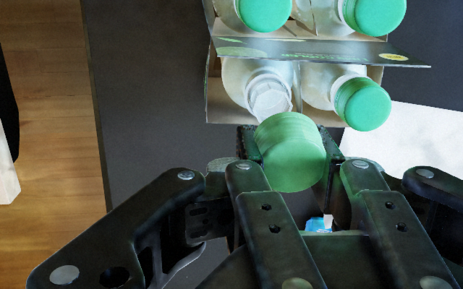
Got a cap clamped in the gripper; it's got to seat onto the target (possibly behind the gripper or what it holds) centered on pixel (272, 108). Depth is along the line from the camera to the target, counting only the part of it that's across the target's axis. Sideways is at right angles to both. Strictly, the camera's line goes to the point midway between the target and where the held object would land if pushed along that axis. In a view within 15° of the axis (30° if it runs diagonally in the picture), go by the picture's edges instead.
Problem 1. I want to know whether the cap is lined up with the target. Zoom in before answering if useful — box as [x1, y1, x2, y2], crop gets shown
[200, 40, 360, 200]
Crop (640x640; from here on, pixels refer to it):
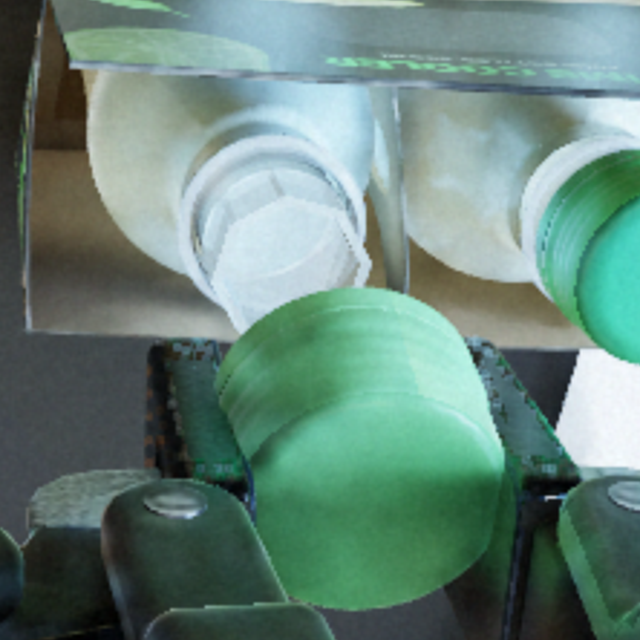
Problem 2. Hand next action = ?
Swing the cap's back end 5° to the right and 10° nearer to the camera, pivoting on its leading end. Shift the cap 5.6 mm further from the camera. Then guide it straight on.
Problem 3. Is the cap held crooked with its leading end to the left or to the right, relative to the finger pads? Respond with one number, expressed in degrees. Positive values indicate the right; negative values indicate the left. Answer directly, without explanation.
0
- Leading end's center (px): [342, 400]
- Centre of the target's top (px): [291, 272]
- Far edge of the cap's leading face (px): [386, 493]
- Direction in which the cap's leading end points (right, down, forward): [-0.04, -0.58, 0.82]
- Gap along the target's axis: 53.3 mm
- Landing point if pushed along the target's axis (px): [270, 236]
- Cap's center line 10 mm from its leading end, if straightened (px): [360, 442]
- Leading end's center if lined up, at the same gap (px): [368, 444]
